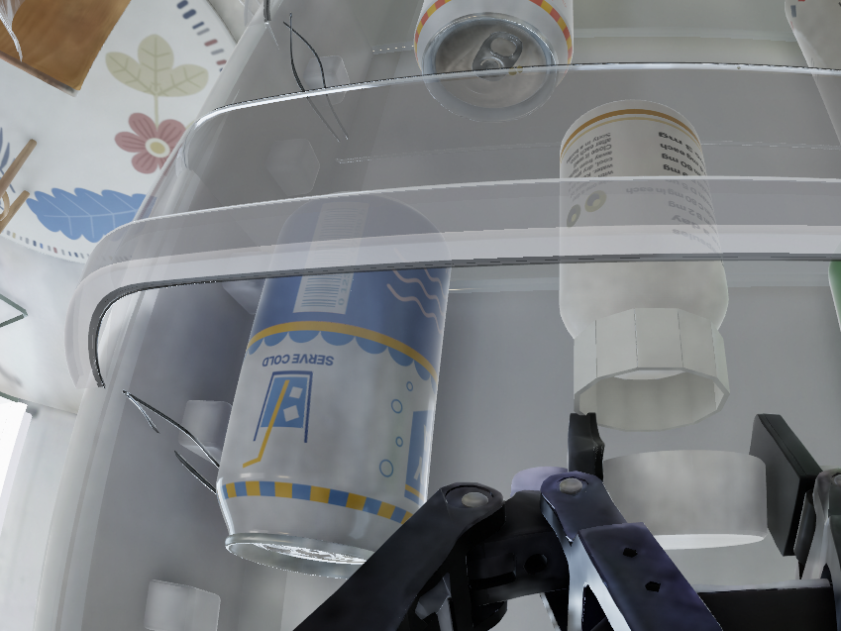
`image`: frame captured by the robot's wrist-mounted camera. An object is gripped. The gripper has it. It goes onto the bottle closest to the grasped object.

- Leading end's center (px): (677, 469)
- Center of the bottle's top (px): (651, 403)
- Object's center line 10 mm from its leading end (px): (678, 508)
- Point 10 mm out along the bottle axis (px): (652, 442)
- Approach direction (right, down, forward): [0.02, -0.88, 0.47]
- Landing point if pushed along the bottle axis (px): (675, 423)
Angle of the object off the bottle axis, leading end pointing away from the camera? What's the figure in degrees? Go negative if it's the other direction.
-6
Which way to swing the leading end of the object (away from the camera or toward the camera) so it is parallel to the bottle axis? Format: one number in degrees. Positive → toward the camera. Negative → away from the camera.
-6
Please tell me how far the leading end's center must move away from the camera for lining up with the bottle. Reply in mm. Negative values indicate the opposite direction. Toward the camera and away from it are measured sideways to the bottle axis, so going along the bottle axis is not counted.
-14
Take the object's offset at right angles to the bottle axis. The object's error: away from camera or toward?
Away from the camera.
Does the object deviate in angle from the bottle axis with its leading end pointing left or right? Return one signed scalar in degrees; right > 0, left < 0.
2
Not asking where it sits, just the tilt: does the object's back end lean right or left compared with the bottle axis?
Left
